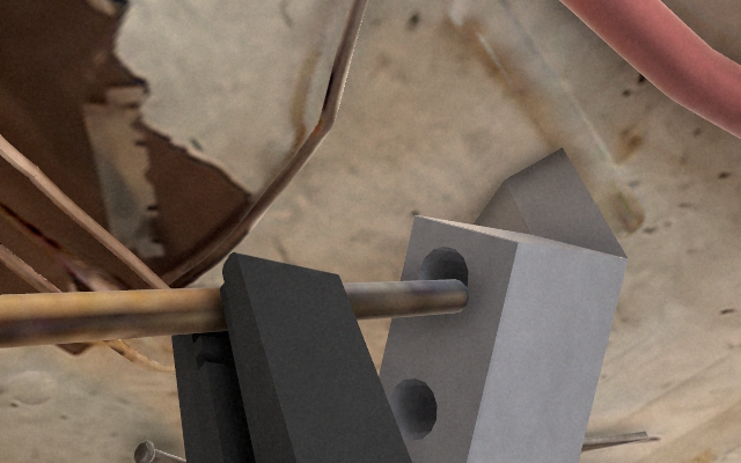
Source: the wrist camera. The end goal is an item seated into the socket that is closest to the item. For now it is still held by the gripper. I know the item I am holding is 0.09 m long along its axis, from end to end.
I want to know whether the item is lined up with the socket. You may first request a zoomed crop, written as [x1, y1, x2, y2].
[300, 193, 570, 463]
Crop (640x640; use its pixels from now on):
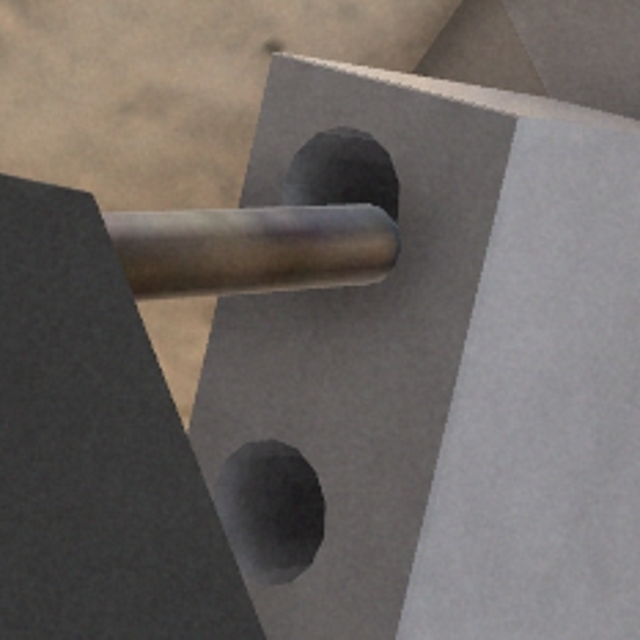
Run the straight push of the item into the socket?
Not yet. Tilt the item's tail end 4° toward the top of the picture and 3° toward the viewer, pivoting on its leading end. Move the item 2.9 mm toward the top of the picture and 4.6 mm away from the viewer. Then push it straight in.
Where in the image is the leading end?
(378, 243)
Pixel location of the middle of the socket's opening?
(339, 200)
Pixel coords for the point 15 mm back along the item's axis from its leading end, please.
(235, 251)
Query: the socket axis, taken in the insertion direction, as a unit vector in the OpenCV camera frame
[0.65, 0.09, 0.75]
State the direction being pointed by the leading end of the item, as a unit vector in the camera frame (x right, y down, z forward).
[0.70, 0.02, 0.72]
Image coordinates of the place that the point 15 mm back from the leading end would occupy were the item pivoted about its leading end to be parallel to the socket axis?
(246, 235)
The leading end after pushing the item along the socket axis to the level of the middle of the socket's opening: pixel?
(388, 244)
